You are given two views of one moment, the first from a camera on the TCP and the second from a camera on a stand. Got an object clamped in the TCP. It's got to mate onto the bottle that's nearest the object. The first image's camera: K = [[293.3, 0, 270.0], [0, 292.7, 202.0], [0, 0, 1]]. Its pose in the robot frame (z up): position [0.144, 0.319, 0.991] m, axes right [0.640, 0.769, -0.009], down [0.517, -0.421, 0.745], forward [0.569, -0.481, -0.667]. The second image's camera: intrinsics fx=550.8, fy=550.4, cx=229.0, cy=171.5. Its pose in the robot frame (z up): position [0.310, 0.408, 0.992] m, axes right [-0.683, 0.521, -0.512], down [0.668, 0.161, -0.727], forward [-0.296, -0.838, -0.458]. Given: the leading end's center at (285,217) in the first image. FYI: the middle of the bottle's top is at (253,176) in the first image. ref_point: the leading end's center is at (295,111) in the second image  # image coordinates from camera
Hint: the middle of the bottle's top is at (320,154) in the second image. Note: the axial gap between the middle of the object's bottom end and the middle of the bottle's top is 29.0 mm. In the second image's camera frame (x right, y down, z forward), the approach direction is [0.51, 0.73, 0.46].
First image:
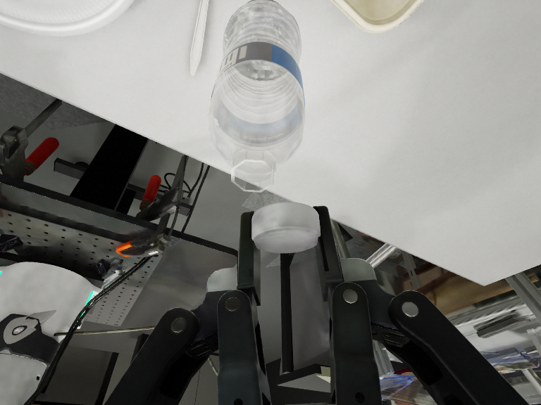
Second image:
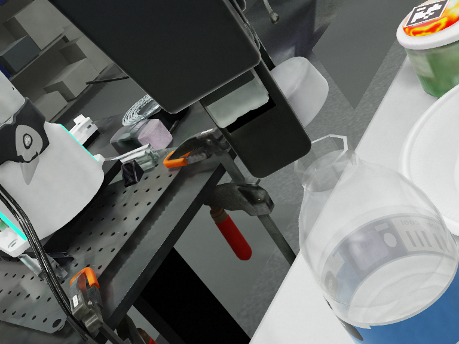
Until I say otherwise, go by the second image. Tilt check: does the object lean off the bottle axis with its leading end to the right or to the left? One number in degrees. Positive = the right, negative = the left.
13
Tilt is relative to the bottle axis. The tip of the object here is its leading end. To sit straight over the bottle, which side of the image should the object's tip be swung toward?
Left
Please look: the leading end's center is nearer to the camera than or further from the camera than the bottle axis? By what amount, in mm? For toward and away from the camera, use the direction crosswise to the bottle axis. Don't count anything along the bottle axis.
nearer, 16 mm
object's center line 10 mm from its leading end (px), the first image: (286,238)
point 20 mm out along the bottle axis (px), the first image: (251,205)
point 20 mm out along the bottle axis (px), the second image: (296,114)
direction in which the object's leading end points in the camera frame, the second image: [0.69, 0.60, 0.41]
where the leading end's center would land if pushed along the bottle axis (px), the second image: (331,173)
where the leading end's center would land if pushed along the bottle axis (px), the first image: (283,173)
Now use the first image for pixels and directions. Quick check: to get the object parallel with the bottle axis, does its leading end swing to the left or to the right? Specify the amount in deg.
right, 2°
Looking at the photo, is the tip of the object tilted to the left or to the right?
To the left.
